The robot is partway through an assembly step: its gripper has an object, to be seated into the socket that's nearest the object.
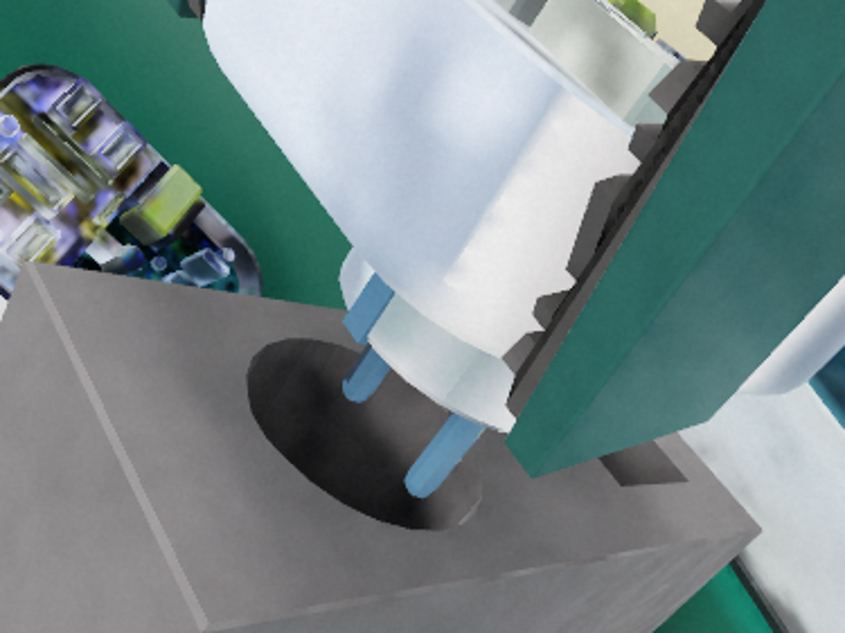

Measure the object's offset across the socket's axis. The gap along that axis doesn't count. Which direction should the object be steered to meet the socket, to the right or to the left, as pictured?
It should be steered to the left.
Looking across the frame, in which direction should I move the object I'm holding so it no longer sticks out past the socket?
To the left.
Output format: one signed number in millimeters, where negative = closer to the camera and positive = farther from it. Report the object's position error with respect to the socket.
-4
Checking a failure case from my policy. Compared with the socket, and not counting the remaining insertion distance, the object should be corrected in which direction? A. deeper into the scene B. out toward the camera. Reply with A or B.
A
